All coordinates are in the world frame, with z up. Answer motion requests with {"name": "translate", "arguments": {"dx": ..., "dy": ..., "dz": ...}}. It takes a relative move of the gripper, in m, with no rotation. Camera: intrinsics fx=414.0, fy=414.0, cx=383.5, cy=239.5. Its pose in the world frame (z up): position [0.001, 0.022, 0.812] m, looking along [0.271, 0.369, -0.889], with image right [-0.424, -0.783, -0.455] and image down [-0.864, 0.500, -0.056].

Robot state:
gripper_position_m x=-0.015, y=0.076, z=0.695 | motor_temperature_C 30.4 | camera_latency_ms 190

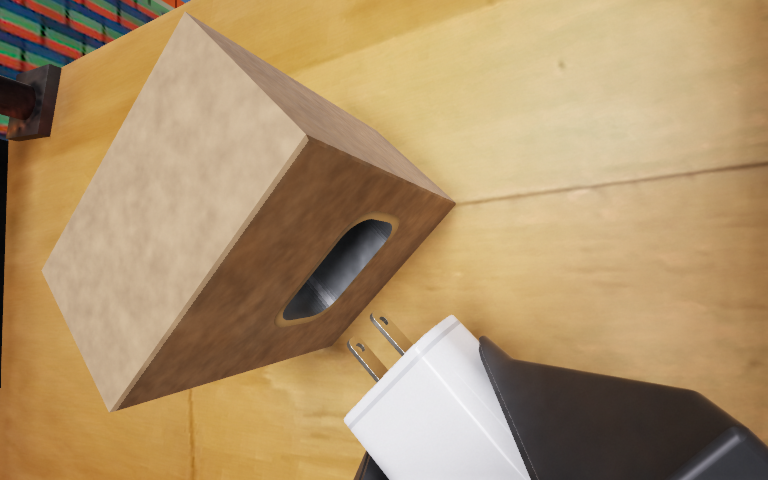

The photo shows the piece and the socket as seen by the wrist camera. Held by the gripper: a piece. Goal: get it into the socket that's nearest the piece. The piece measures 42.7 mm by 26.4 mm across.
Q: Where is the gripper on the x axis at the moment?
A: -0.015 m
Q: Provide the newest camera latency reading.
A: 190 ms
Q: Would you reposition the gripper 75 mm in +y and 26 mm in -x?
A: {"name": "translate", "arguments": {"dx": -0.026, "dy": 0.075, "dz": 0.000}}
